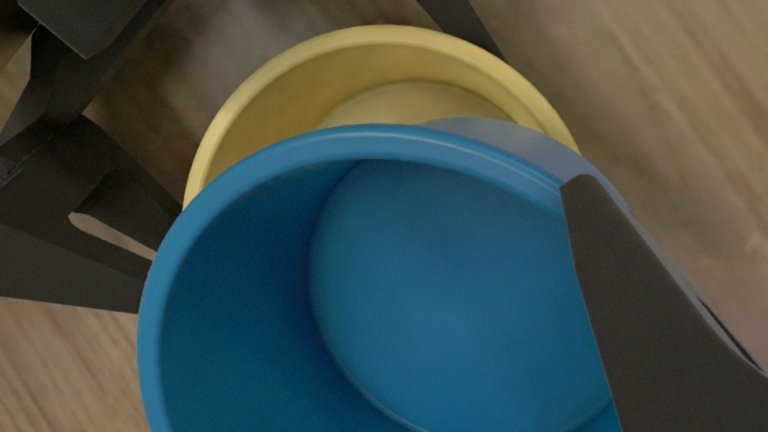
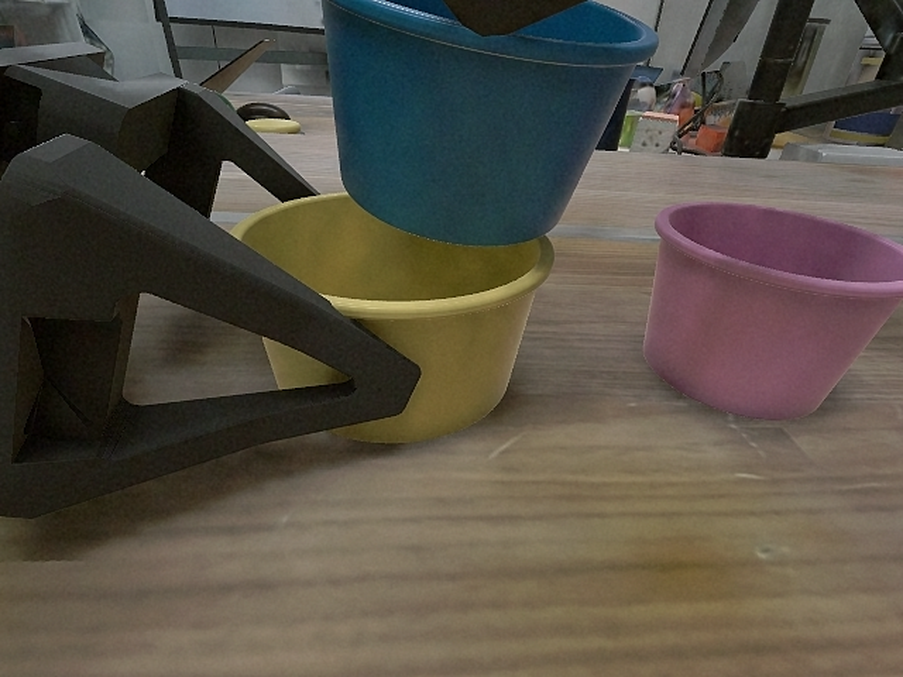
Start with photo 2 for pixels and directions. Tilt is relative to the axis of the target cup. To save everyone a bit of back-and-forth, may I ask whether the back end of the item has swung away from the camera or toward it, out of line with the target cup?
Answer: Toward
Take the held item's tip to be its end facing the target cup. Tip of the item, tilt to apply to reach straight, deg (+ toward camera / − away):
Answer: 12°
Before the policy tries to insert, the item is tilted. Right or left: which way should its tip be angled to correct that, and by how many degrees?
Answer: Right, 6 degrees
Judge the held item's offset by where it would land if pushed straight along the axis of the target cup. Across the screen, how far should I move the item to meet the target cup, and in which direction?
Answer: 16.8 mm to the left
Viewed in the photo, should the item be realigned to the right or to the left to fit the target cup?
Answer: Left
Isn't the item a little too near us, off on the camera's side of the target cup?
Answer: No
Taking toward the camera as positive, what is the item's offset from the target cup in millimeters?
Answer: -14.0 mm
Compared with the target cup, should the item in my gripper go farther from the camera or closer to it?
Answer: It should go closer to the camera.
